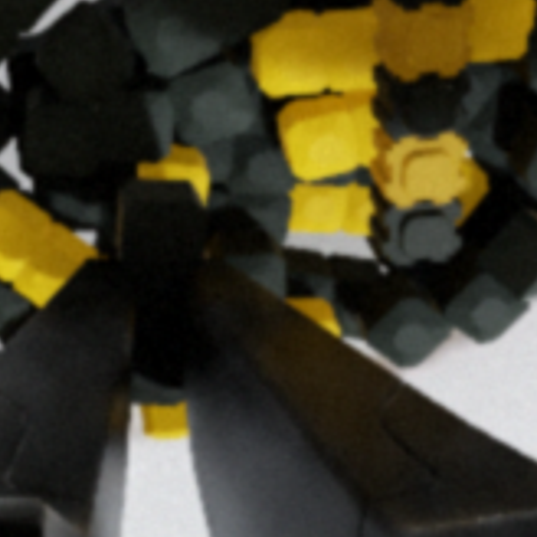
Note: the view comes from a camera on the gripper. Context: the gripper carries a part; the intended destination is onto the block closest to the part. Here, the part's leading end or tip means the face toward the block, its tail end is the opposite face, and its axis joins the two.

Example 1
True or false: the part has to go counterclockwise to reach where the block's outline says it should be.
False.
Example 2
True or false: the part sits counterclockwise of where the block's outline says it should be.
True.
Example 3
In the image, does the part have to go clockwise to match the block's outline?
Yes.
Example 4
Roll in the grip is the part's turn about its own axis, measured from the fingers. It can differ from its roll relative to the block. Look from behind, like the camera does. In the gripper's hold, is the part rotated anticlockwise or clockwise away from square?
It's rotated clockwise by 2 degrees.
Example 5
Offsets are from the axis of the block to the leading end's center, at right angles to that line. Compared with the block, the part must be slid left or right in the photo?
Right
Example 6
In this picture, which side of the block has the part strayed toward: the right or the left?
It has strayed toward the left.
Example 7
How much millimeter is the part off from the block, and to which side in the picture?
3.0 mm to the left
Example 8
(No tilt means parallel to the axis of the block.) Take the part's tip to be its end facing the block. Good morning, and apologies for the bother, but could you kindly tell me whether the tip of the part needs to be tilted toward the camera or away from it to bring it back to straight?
Toward
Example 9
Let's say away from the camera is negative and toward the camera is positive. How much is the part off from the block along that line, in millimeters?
-2.1 mm
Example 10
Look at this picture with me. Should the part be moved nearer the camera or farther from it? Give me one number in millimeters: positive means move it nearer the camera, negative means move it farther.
+2.1 mm
